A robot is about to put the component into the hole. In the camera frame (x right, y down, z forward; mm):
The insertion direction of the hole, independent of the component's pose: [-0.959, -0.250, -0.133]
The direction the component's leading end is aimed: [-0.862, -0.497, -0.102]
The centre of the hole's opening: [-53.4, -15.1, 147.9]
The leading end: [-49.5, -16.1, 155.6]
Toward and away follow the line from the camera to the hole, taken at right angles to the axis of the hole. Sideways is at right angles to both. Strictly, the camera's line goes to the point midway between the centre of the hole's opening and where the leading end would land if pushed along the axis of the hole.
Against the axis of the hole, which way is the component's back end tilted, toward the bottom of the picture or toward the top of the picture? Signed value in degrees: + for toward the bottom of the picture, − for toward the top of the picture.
15
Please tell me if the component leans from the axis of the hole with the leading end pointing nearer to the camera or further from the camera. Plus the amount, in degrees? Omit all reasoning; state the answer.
Further, 2 deg
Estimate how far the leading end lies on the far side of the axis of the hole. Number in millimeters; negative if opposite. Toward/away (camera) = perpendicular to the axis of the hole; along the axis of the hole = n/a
7.2
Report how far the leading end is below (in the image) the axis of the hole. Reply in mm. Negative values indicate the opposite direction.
-1.8
